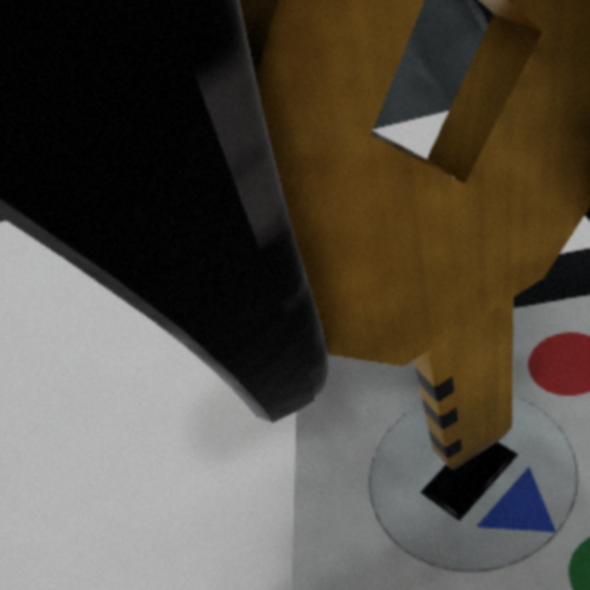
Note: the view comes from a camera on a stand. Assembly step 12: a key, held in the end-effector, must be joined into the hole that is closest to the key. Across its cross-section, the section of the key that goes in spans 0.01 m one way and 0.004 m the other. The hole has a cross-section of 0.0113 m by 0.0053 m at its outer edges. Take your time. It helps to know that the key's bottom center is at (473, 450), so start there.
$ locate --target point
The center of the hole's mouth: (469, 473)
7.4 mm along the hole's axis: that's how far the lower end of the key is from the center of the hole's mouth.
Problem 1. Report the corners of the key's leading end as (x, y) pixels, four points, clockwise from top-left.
(439, 460), (494, 425), (508, 439), (452, 475)

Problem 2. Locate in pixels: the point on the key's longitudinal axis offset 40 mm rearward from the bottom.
(441, 136)

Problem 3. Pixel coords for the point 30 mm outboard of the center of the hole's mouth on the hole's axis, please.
(459, 331)

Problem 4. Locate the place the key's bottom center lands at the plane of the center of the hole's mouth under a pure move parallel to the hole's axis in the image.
(474, 475)

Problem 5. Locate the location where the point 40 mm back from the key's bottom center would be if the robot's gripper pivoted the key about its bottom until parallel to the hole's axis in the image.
(460, 158)

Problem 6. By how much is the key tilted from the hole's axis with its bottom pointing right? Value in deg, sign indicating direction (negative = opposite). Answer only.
2

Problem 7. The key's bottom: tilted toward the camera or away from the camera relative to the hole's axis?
Toward

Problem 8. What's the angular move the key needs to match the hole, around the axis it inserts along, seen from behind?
15 degrees counterclockwise
